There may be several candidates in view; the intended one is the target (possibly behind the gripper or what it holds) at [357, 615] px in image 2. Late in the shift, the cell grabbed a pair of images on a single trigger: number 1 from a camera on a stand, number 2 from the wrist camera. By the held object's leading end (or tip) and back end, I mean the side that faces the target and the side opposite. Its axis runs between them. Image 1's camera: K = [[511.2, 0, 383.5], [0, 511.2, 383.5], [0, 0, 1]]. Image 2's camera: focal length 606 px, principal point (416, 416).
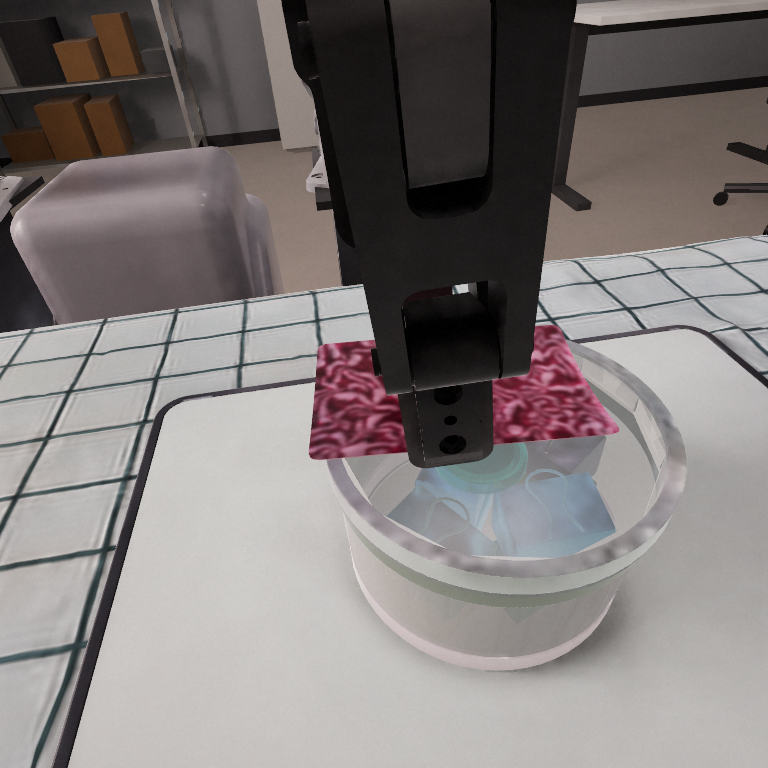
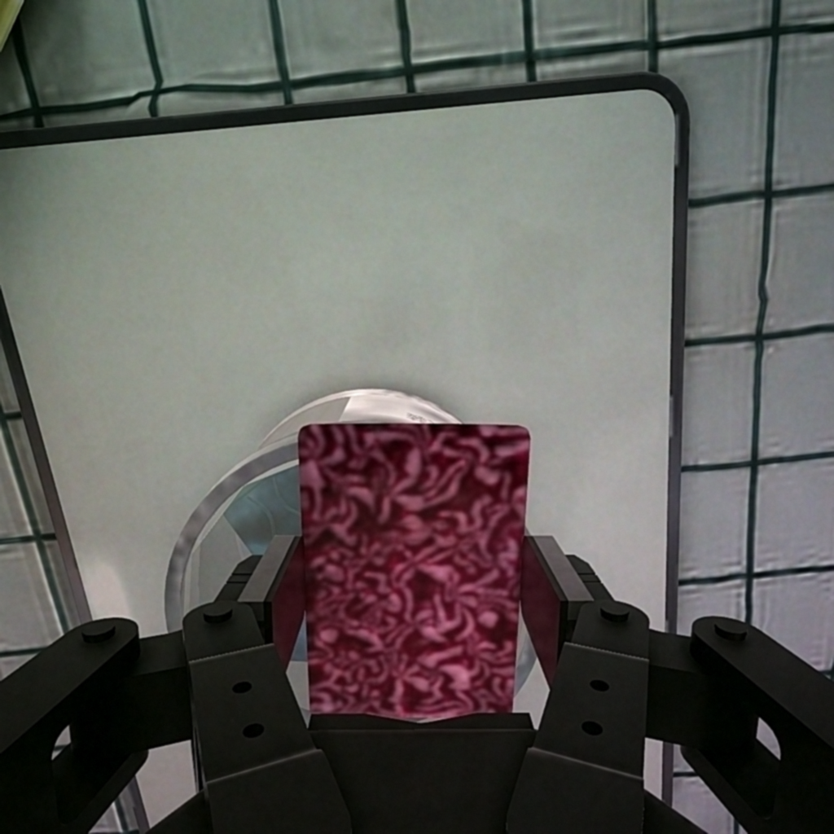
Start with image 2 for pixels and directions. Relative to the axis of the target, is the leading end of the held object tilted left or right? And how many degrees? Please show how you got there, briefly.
Leading end at (410, 580)
10 mm back along its center line: (411, 602)
If it were straight, that would be at (411, 602)
The difference has a component of 0.0 px left
At about 4.05 px/mm, that's 0.0 / 4.05 = 0.0 mm
Its back end leans asin(0.0 / 10) = 0° that way
=> 0°
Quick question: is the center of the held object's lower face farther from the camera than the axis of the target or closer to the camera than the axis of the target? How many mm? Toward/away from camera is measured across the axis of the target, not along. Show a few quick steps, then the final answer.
Image 2: leading end at (410, 580), target at (357, 615)
Image 1: leading end at (450, 390), target at (494, 420)
Let g be the gap along the axis, d the offset away from image 2's camera, and s the offset to the right in image 2
s ≈ 13.6 mm
In image 2 it looks -10.0 mm out along the axis: 0.56 g + 0.83 d - 0.06 s = -10.0
In image 1 it looks -14.6 mm across the axis (right is positive): 0.97 d - 0.23 s = -14.6
Solving: g = 1.1 mm, d = -11.8 mm
=> Closer, 11.8 mm
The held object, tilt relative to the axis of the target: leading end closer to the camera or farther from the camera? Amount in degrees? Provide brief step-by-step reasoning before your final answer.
If it were straight, the held object would be seen about 31° from end-on
It's seen about 31° from end-on
Its back end leans 31 - 31 = 0°
=> 0°
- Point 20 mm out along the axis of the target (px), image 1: (499, 366)
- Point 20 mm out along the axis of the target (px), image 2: (351, 665)
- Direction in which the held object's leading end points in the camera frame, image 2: [-0.02, -0.28, 0.96]
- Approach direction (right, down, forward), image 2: [-0.02, -0.27, 0.96]
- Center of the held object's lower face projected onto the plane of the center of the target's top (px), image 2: (410, 578)
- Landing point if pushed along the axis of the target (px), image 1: (450, 392)
